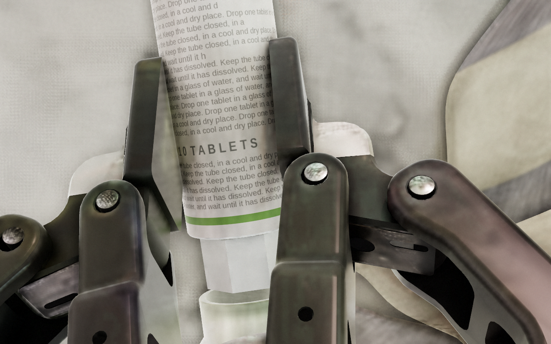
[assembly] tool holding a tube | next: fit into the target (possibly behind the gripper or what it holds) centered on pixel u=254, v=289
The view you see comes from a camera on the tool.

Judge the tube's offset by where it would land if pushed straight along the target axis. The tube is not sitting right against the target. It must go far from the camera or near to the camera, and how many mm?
Far from the camera, by 2.4 mm.

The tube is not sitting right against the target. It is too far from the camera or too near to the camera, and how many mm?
Too near to the camera, by 2.4 mm.

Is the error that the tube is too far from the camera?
No

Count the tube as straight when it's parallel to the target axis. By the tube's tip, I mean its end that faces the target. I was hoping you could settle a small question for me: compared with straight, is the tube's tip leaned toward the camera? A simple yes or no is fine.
No
